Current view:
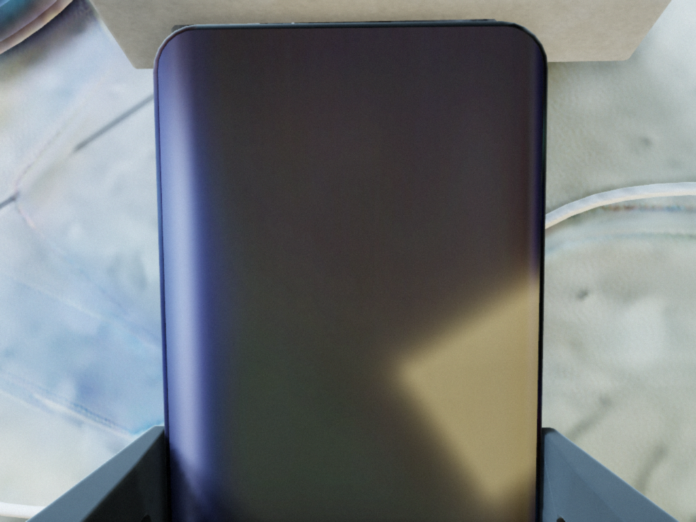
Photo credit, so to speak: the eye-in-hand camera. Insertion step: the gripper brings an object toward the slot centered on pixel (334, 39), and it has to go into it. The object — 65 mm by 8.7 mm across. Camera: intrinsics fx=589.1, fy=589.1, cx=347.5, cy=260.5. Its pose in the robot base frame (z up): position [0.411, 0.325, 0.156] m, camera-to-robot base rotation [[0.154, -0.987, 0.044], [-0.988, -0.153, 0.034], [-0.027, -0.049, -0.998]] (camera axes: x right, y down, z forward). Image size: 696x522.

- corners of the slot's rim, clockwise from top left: (167, 25), (502, 18), (490, 53), (184, 58)
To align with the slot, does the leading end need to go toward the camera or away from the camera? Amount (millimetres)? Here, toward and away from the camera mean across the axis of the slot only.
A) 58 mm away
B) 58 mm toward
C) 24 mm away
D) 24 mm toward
C
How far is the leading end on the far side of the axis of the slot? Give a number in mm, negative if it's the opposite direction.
-24
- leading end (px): (349, 26)
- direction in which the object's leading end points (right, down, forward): [-0.01, -1.00, -0.08]
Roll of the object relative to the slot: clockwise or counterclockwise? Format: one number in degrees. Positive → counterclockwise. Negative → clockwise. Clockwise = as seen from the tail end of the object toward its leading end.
-1
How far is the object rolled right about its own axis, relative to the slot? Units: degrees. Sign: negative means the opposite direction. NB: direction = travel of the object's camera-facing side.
+1
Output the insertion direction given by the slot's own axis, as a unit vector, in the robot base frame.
[0.97, 0.16, -0.21]
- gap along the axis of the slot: 14 mm
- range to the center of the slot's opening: 13.3 cm
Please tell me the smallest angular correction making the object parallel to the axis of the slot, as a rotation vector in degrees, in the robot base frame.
[-3, 19, 0]
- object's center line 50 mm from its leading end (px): (351, 323)
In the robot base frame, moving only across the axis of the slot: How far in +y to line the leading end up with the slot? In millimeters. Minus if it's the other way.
+3
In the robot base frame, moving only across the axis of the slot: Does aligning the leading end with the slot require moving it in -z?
yes
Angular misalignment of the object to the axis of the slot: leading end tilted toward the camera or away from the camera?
toward
